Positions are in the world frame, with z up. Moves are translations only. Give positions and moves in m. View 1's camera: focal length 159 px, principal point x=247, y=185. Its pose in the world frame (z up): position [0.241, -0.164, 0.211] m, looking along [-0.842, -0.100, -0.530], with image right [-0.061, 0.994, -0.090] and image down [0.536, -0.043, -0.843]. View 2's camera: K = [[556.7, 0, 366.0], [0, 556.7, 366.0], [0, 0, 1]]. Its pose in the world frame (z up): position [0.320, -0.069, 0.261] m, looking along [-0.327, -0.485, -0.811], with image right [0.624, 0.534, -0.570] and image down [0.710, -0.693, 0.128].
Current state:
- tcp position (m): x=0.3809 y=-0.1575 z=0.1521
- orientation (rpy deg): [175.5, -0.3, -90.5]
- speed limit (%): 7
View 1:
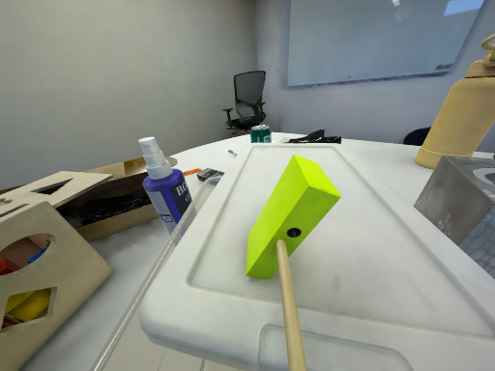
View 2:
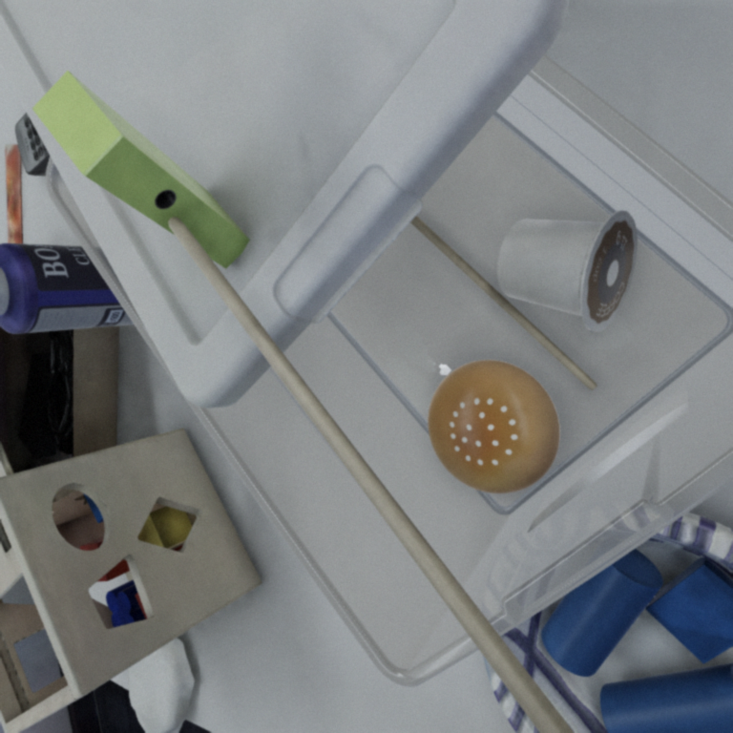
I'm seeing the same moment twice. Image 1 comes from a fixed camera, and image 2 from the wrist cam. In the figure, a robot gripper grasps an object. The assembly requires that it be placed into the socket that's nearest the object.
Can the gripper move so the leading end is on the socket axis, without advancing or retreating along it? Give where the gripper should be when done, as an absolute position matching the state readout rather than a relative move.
x=0.3809 y=-0.1511 z=0.1567
